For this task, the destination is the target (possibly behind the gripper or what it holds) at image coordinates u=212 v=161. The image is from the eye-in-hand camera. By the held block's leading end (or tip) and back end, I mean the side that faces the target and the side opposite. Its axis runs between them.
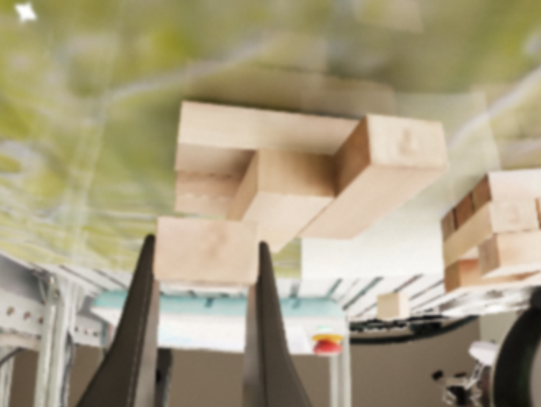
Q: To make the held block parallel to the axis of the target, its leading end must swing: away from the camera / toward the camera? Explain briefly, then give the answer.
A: If it were straight, the held block would be seen about 76° from end-on
It's seen about 82° from end-on
Its back end leans 82 - 76 = 6° away from the camera, so its leading end points toward the camera
Answer: away

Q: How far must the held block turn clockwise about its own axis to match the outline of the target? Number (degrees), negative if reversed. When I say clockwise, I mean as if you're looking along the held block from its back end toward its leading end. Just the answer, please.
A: 5

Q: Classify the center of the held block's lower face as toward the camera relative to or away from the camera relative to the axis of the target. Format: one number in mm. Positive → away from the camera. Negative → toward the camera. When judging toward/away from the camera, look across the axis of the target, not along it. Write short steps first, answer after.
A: Leading end at (207, 240), target at (212, 161)
Gap along the axis ≈ 26.9 mm
Pushed straight on, it lands at (212, 160)
Its miss has a component of 0.6 px toward the camera
Scale that way ≈ 1.2 px/mm
Offset = 0.6 / 1.2 = 0.5 mm
Answer: -0.5

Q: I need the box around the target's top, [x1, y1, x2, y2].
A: [172, 141, 257, 178]

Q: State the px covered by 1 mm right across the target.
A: 3.0

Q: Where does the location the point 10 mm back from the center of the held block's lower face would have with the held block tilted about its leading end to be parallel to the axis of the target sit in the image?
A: (205, 271)
